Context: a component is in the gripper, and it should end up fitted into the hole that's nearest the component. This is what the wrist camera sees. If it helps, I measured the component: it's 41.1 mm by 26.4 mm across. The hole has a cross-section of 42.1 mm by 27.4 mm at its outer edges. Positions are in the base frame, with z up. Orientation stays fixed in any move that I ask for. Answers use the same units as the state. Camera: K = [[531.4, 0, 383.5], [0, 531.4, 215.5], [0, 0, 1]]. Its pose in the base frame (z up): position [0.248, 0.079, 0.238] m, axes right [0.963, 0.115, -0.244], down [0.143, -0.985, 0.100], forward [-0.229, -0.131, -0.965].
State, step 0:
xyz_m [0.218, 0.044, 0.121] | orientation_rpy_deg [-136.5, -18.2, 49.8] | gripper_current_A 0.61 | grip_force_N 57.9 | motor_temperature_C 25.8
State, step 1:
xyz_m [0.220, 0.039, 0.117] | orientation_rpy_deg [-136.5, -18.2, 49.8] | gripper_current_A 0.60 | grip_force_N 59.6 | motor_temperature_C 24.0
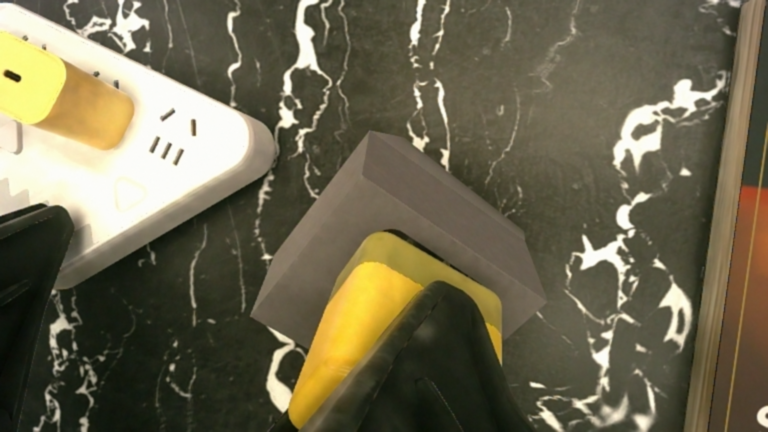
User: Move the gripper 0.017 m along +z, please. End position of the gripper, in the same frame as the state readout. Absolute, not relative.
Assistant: [0.220, 0.039, 0.134]
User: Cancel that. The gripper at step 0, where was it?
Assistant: [0.218, 0.044, 0.121]
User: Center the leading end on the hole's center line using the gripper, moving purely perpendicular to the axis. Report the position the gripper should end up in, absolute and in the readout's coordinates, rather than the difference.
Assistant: [0.218, 0.025, 0.112]
